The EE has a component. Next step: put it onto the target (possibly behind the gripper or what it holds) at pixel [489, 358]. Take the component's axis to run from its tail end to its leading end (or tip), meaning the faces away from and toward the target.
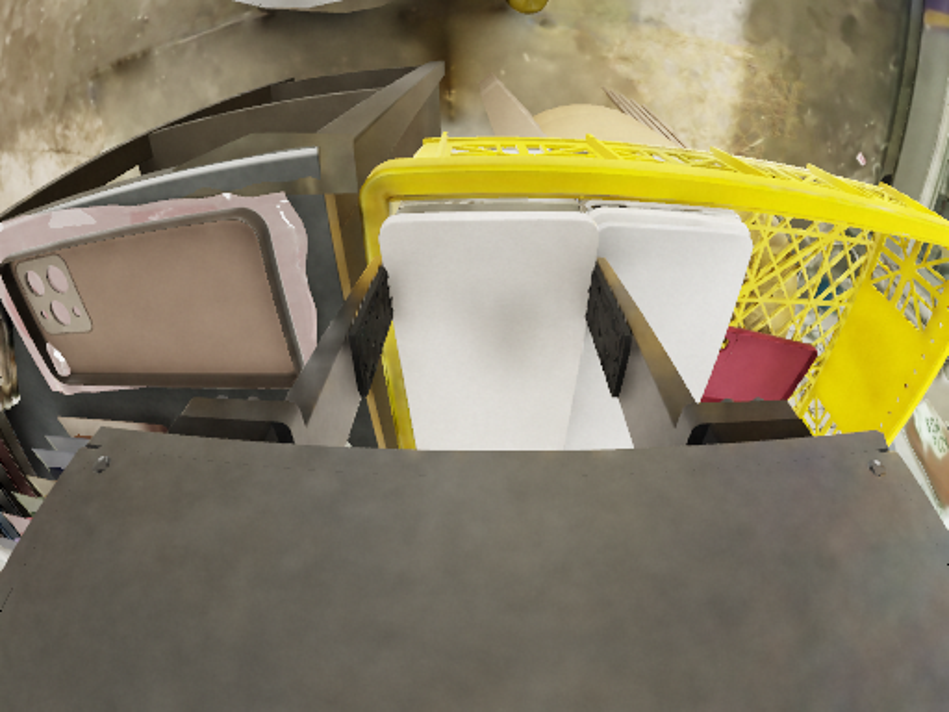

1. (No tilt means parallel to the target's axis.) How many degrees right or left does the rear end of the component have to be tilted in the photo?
1.9° right.
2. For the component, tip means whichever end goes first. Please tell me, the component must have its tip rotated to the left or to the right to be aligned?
To the left.
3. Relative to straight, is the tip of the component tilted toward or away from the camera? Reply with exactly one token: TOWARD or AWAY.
TOWARD
